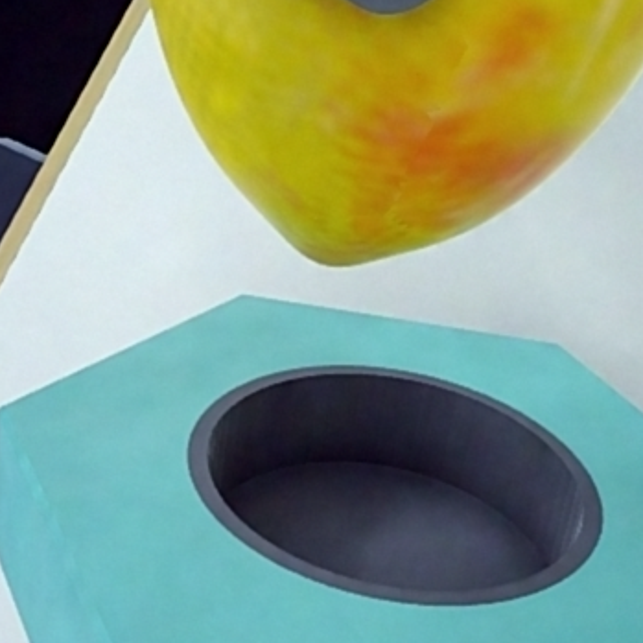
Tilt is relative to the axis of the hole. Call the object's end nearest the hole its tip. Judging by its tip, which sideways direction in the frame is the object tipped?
Left

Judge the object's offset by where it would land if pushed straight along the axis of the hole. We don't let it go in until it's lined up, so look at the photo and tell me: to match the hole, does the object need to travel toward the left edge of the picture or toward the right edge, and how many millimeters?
Toward the right edge, 10 mm

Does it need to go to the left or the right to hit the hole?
right

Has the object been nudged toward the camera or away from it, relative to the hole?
Away from it
